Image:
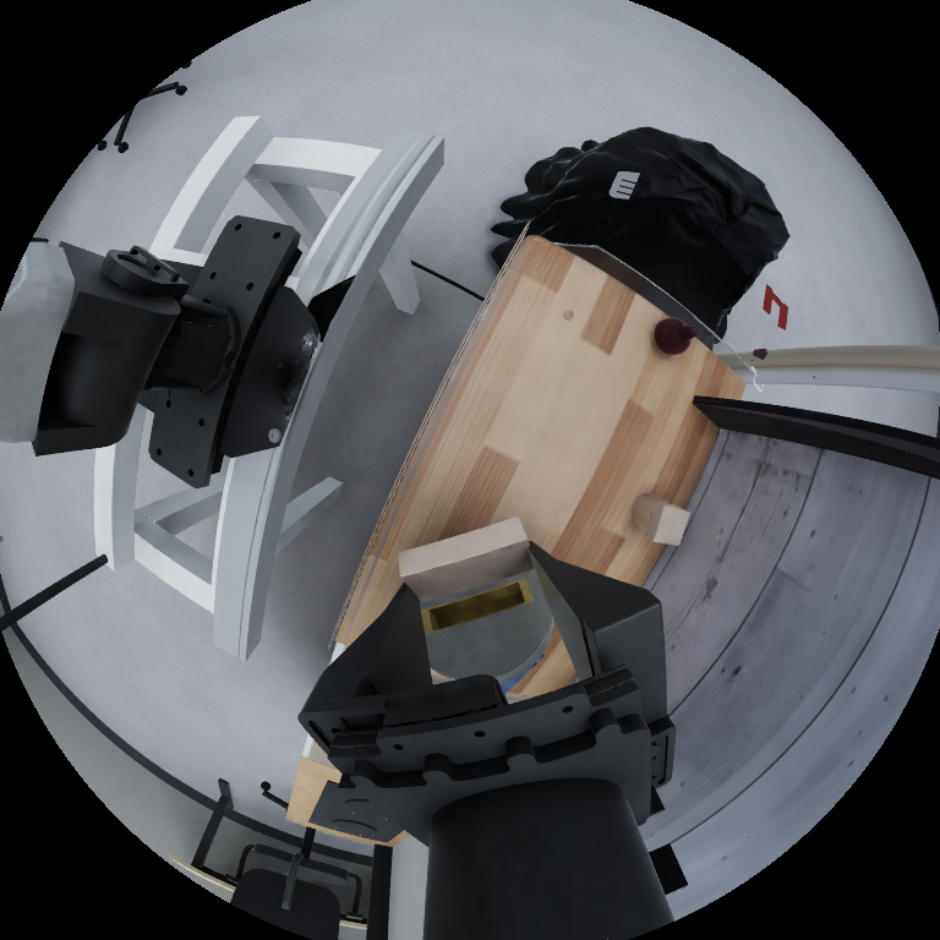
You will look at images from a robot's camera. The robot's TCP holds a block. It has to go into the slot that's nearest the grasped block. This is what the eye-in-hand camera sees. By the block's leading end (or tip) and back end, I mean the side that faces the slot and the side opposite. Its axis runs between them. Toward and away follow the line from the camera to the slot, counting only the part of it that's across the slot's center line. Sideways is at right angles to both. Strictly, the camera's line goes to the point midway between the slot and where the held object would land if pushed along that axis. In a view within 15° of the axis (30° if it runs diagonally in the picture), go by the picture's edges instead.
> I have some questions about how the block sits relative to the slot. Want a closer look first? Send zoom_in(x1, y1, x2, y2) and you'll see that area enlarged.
zoom_in(360, 490, 580, 710)
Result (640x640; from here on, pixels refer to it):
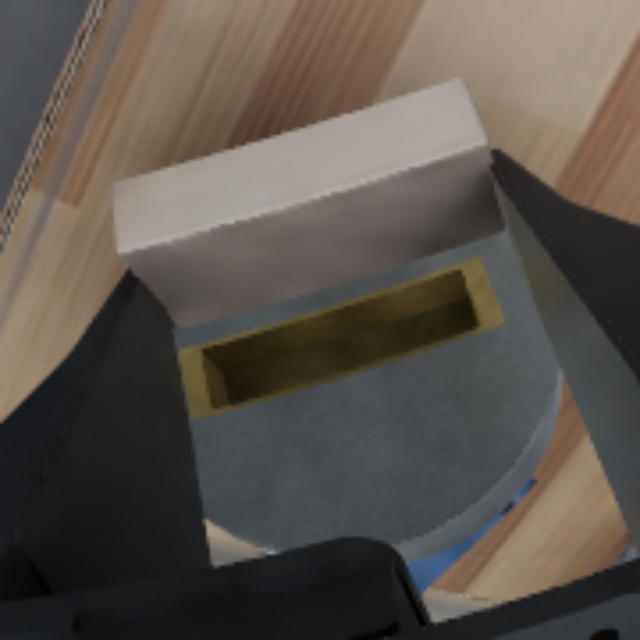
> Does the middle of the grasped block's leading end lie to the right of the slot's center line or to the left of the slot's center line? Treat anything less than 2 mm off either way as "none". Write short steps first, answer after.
Leading end at (333, 252), slot at (337, 341)
Gap along the axis ≈ 43.8 mm
Pushed straight in, it lands at (377, 336)
Its miss has a component of 36.7 px right
Scale that way ≈ 4.7 px/mm
Offset = 36.7 / 4.7 = 7.8 mm
=> Right
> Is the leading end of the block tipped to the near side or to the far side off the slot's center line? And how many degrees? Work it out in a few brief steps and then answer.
If it were straight, the block would be seen about 28° from end-on
It's seen about 31° from end-on
Its back end leans 31 - 28 = 3° to the far side, so its leading end points to the near side
=> Near side, 3°
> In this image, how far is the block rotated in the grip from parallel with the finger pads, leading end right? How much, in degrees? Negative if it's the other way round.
-2
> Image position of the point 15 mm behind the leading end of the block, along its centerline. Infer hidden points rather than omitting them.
(312, 209)
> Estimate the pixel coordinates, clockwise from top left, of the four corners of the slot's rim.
(199, 349), (461, 267), (482, 327), (211, 410)
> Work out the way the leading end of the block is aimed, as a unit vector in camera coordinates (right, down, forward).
[0.23, 0.71, 0.67]
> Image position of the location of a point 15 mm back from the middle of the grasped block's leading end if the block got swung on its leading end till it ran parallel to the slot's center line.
(313, 214)
